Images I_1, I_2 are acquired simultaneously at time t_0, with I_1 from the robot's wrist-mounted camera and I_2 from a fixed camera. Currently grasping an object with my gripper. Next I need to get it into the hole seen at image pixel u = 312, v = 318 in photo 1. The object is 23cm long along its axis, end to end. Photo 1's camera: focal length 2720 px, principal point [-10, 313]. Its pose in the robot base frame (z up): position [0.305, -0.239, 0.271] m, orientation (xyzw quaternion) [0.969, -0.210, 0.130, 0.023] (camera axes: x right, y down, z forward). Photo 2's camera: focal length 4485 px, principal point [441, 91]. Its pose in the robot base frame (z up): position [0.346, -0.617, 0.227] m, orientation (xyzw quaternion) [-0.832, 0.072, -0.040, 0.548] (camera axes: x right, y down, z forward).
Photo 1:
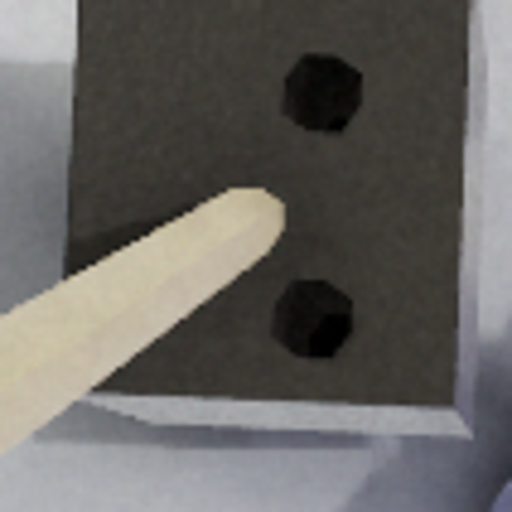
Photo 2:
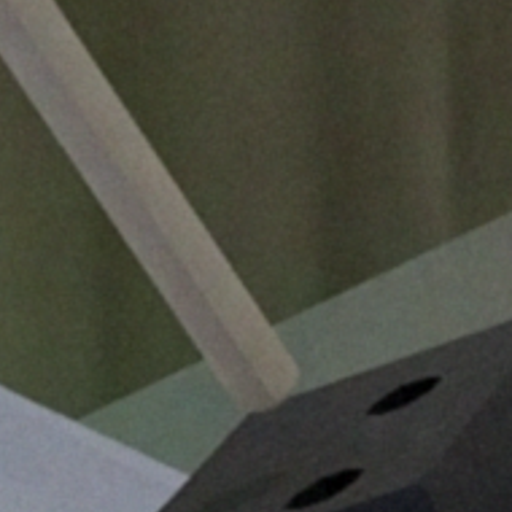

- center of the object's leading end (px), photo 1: [252, 219]
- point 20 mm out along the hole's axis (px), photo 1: [291, 298]
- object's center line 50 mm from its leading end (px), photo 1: [156, 281]
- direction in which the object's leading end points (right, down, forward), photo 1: [0.23, -0.12, 0.97]
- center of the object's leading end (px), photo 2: [273, 395]
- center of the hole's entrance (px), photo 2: [324, 488]
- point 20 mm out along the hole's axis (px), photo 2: [224, 286]
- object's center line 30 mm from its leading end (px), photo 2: [94, 128]
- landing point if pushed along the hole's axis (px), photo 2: [309, 467]
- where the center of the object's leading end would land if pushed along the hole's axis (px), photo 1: [260, 228]
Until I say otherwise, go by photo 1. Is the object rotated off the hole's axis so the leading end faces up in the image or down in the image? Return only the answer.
up
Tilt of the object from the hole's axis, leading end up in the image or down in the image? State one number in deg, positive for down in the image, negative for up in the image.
-12
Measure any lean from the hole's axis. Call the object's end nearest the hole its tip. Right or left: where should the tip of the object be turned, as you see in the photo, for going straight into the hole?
left
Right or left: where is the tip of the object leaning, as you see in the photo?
right
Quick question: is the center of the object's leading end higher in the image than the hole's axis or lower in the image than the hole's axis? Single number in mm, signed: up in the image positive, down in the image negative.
8.3
